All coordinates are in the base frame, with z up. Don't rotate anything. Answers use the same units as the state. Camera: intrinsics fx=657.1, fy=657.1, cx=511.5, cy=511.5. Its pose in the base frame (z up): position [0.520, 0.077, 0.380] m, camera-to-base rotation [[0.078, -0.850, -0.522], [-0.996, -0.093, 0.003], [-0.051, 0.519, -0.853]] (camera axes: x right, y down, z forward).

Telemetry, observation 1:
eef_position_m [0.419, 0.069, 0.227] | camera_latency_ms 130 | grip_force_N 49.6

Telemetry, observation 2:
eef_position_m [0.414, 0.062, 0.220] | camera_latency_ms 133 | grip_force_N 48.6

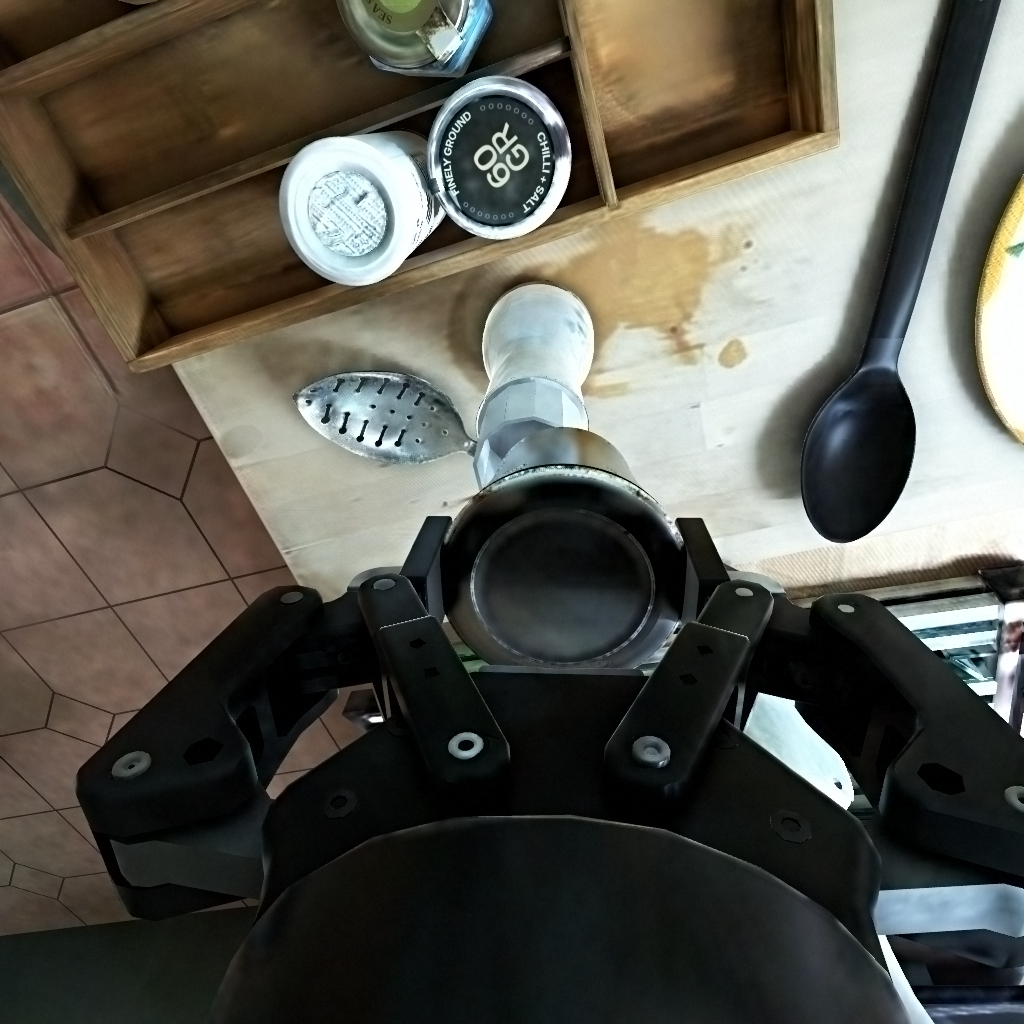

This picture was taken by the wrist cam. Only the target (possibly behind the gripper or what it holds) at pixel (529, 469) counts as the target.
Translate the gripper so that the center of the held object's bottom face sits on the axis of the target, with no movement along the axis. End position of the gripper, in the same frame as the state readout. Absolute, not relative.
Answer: [0.411, 0.074, 0.220]
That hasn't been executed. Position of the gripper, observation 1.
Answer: [0.419, 0.069, 0.227]
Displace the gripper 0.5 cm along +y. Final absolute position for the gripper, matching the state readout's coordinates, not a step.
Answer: [0.414, 0.067, 0.220]
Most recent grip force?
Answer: 48.6 N
